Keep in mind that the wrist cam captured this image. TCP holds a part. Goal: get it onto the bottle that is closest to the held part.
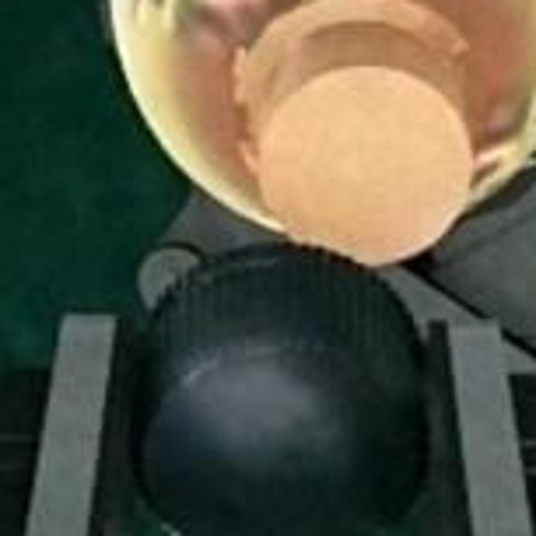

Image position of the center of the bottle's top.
[365, 168]
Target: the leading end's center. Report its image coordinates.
[280, 368]
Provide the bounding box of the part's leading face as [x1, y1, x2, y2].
[134, 240, 425, 485]
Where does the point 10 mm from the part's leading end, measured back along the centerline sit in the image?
[280, 422]
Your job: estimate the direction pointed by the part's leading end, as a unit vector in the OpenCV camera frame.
[-0.03, -0.58, 0.82]
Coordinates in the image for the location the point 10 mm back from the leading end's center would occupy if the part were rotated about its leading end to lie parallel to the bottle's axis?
[281, 417]
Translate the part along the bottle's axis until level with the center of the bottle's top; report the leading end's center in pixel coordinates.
[277, 228]
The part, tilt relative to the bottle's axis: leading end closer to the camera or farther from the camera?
Closer
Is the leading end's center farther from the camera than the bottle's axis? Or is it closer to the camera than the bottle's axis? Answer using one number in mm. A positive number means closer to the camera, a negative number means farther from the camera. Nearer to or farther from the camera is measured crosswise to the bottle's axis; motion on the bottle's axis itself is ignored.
-6.8
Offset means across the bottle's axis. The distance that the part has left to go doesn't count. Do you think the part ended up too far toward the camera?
No
